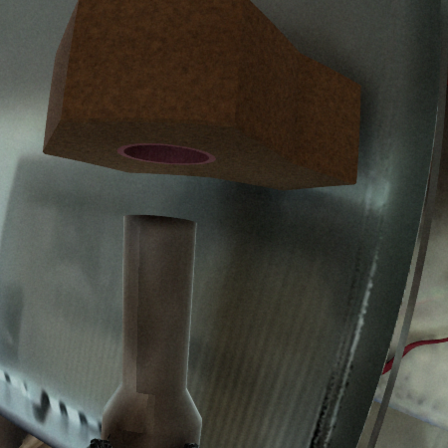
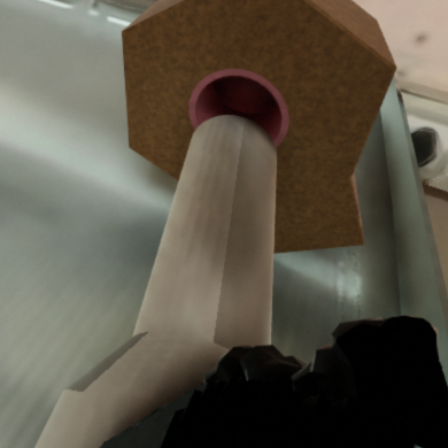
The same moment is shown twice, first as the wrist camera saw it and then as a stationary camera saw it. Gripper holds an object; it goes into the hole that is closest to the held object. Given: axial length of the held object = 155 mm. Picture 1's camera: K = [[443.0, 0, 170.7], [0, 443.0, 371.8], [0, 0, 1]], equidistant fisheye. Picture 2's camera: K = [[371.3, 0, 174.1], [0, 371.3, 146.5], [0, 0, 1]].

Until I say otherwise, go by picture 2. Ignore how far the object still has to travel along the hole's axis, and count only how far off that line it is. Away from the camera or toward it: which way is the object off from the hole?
toward
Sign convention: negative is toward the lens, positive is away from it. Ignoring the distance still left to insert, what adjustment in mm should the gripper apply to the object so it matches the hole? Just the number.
1.7
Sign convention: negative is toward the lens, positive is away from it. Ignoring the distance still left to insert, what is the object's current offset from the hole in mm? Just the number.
-1.7
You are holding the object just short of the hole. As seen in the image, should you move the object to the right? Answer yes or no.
No
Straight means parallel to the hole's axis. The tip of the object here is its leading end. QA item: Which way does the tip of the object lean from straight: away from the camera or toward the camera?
The tip leans 2° away from the camera.
